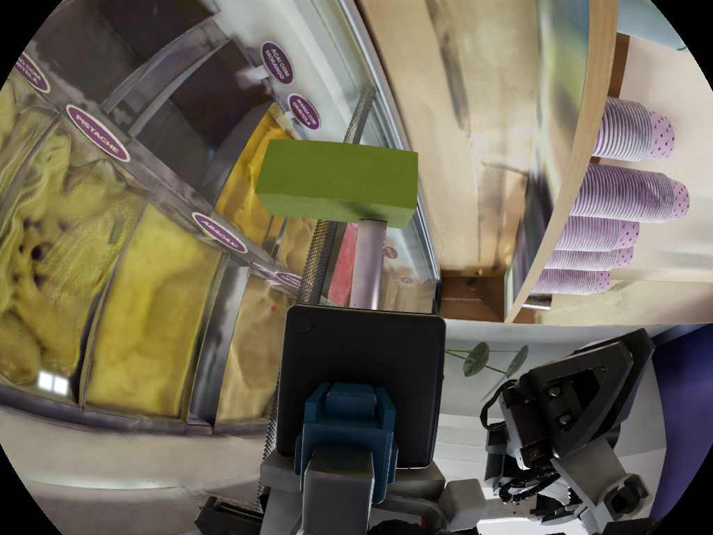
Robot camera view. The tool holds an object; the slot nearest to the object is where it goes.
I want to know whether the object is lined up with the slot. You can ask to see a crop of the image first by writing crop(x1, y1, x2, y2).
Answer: crop(320, 180, 460, 320)
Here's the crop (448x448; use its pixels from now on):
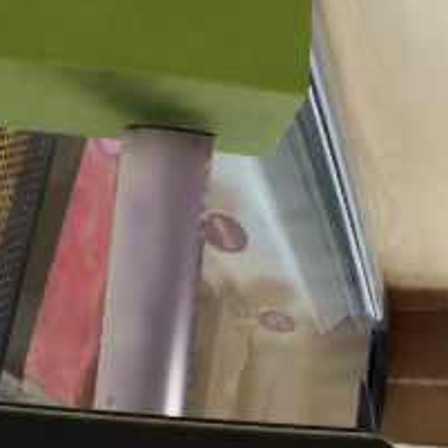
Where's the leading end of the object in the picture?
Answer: [168, 132]
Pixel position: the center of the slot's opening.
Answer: [171, 130]
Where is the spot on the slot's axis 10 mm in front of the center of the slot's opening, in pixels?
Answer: [166, 181]
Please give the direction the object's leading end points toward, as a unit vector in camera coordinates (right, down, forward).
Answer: [0.10, -0.99, 0.10]
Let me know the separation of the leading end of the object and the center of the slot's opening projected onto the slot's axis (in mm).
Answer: 2.3
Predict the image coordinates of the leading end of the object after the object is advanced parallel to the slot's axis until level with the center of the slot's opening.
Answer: [169, 120]
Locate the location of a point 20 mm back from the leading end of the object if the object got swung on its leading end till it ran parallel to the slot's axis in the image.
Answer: [158, 238]
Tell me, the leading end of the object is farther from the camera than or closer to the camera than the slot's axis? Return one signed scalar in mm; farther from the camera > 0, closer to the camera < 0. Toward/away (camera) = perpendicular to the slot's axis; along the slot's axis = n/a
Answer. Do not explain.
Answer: -5.0
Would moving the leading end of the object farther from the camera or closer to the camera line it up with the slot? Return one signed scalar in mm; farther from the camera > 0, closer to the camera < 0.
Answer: 5.0
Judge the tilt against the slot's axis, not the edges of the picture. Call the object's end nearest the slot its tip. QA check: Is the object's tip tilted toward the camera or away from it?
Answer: The tip is tilted 5.1° toward the camera.
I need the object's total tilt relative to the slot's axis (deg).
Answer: 5.1
